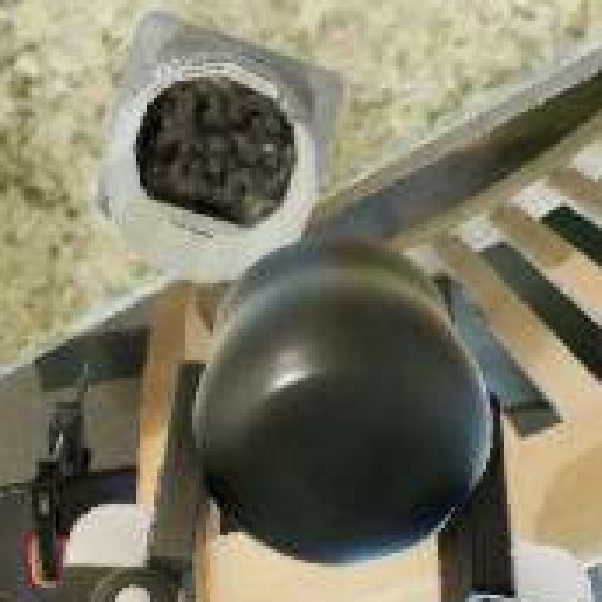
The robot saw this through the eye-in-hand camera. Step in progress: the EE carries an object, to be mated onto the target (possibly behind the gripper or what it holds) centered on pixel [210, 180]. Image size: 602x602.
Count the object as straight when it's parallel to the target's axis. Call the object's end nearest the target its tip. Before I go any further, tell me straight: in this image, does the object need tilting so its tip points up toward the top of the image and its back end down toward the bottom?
No
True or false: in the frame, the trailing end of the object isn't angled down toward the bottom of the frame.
False
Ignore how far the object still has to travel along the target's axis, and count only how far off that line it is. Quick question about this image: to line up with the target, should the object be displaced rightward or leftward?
It should be displaced leftward.
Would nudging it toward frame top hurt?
No
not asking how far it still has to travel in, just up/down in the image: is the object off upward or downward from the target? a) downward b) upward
a
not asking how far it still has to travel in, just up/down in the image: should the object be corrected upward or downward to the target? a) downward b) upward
b
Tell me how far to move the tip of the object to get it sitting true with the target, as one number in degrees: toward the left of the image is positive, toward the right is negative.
2°
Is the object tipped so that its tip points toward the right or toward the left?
Its tip points toward the right.
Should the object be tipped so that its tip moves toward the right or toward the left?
Its tip should move toward the left.
